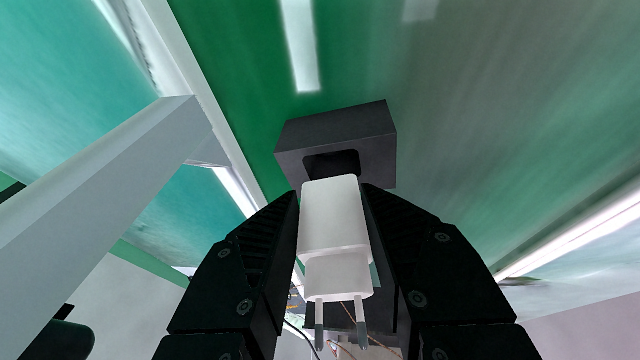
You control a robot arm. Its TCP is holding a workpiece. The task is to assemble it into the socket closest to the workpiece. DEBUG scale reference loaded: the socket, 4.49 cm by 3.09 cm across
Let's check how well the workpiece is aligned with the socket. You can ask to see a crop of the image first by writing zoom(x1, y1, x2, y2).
zoom(120, 20, 460, 360)
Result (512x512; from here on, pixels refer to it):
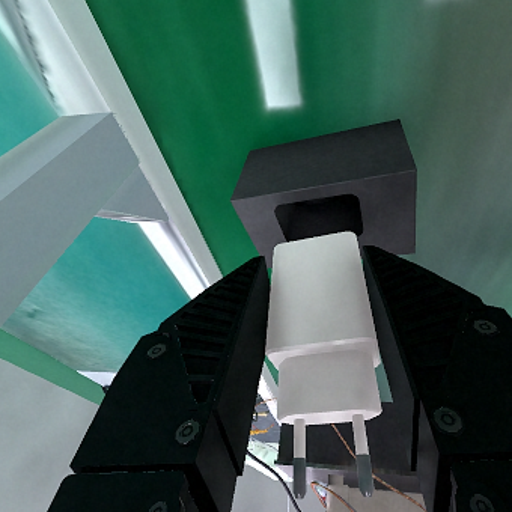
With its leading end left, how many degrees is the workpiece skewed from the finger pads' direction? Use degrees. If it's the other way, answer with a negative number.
0
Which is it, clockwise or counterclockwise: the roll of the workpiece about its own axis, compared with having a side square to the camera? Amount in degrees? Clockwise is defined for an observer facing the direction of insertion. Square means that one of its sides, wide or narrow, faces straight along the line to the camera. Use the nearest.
10° counterclockwise
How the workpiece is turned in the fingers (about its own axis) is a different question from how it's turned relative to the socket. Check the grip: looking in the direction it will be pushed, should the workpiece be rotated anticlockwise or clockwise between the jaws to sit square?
It should be rotated clockwise between the jaws.
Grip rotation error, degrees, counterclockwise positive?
+7°
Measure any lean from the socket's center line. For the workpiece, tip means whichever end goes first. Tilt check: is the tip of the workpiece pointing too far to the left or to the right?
left
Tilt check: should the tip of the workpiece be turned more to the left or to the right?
right
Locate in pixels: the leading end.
[317, 253]
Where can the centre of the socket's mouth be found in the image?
[319, 221]
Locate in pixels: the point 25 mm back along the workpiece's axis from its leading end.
[320, 297]
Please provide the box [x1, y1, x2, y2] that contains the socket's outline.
[271, 192, 364, 245]
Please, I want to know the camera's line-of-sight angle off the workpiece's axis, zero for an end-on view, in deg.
48
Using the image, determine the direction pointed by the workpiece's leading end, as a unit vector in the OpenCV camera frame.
[-0.01, -0.71, 0.71]
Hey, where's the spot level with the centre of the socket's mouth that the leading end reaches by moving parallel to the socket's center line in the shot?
[319, 221]
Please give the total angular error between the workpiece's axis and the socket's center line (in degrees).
5
